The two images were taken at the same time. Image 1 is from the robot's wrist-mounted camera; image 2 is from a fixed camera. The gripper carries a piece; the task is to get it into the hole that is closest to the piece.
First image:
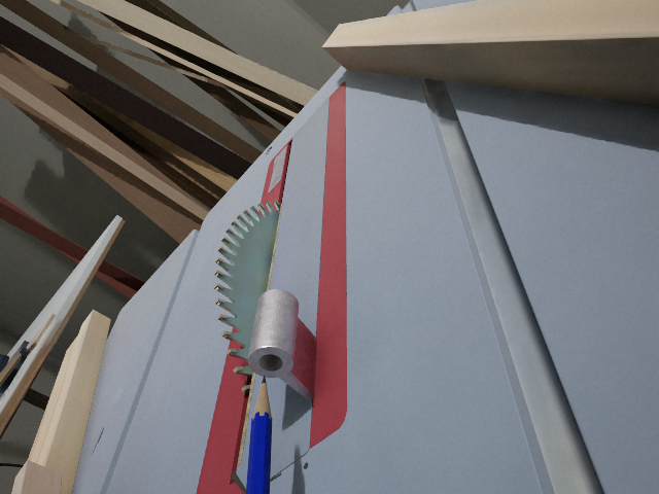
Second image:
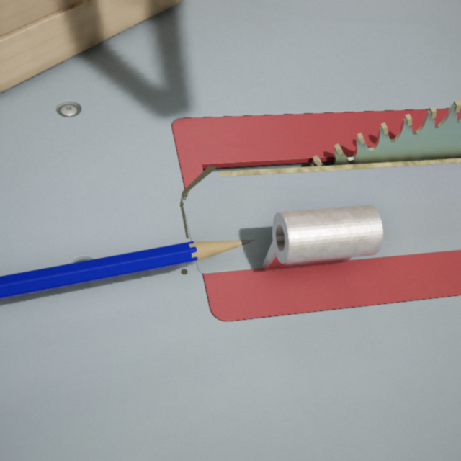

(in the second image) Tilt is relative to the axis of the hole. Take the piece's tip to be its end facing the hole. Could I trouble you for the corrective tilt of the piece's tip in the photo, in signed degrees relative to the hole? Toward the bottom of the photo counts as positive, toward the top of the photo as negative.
+5°
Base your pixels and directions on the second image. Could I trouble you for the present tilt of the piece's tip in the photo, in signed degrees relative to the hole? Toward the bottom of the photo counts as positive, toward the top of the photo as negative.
-5°
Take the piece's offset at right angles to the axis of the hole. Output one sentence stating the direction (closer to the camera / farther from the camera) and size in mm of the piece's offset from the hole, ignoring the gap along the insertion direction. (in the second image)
The piece is 4.5 mm closer to the camera.
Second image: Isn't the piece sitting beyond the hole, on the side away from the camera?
No
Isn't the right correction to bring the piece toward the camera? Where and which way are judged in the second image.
No
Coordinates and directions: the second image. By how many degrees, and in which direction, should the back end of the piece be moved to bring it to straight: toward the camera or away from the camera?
4°, away from the camera
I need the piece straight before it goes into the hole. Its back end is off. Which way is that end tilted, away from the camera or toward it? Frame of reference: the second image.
Toward the camera.
